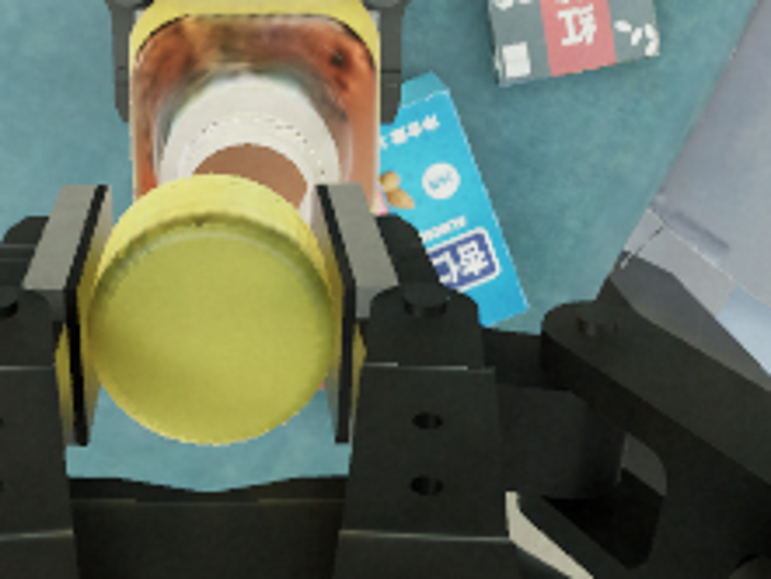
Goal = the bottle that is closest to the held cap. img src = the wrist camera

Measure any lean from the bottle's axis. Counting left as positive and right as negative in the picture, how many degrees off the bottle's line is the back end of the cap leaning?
-3°

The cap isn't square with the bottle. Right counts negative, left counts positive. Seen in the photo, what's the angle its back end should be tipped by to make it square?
3°

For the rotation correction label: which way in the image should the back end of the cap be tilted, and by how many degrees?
Left, 3°

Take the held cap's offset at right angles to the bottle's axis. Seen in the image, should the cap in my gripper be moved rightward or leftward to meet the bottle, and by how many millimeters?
Rightward, 3.7 mm

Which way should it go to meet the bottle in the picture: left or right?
Right

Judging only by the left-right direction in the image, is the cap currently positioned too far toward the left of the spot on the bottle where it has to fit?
Yes

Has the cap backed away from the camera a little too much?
Yes

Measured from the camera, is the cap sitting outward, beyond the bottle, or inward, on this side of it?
Outward

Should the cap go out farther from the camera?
No
